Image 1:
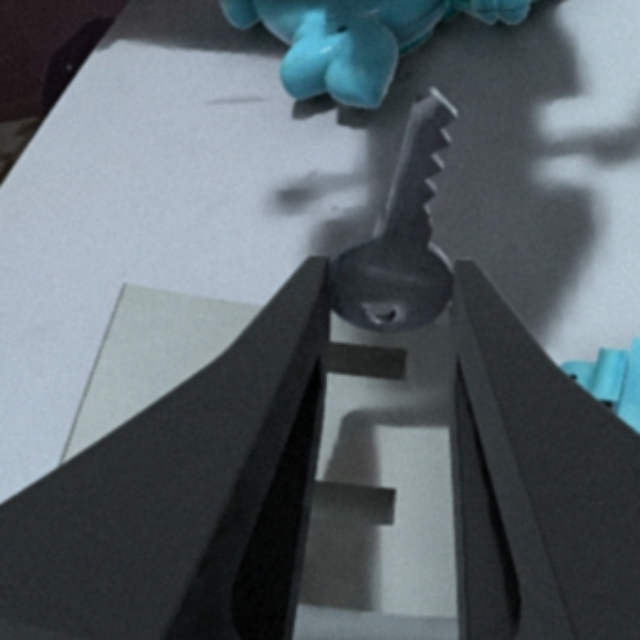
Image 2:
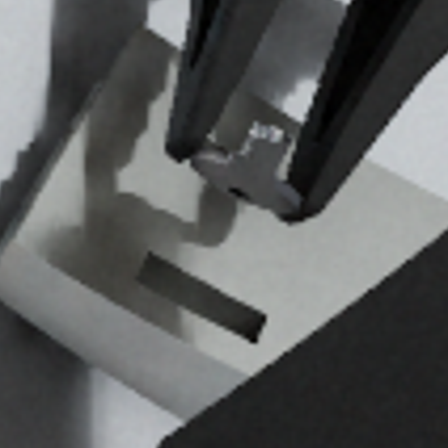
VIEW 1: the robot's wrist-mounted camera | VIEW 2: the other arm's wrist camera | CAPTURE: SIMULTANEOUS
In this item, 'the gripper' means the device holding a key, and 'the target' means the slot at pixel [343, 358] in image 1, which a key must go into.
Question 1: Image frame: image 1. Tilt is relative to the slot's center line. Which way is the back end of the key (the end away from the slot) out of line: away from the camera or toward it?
Away from the camera
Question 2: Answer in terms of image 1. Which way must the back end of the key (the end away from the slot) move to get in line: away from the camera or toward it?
Toward it
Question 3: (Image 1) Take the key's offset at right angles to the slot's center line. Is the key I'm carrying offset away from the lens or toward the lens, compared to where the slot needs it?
It's offset toward the lens.
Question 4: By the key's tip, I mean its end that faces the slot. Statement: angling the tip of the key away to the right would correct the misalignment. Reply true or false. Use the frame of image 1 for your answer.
true
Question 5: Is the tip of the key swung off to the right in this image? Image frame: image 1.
No.
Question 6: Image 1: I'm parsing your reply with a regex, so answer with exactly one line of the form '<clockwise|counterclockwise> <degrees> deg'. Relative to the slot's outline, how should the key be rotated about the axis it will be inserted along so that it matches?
clockwise 2 deg
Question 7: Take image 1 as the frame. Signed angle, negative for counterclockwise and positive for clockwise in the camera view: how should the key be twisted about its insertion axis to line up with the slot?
2°
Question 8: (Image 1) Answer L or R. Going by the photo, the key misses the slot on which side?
R
